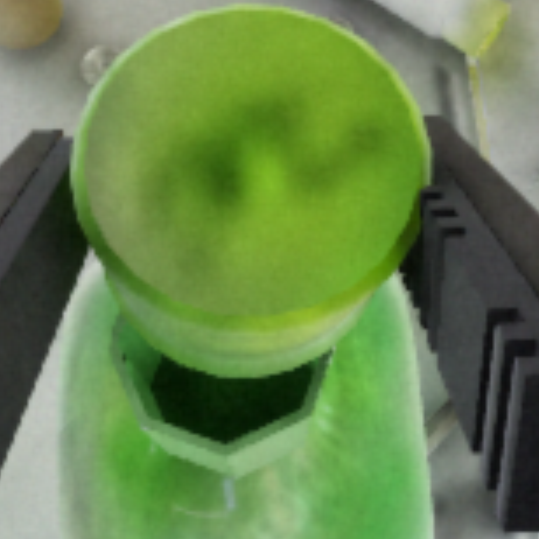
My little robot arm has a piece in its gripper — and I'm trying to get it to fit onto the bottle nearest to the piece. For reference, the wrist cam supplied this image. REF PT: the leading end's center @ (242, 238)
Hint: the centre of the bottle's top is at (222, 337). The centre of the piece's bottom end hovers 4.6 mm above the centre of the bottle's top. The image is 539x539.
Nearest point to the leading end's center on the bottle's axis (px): (220, 328)
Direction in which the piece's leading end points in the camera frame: [0.00, 0.23, 0.97]
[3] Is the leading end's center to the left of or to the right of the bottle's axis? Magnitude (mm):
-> Right, 4.7 mm
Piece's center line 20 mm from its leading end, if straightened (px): (236, 170)
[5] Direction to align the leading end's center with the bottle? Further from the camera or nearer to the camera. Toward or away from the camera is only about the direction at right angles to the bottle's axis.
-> Nearer
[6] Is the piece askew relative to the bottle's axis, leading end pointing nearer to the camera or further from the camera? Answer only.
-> Further
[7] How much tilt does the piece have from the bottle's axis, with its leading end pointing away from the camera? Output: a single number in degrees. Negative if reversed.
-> 5
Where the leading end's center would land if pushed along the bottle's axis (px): (244, 250)
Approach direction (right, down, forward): [0.00, 0.31, 0.95]
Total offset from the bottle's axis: 12.6 mm
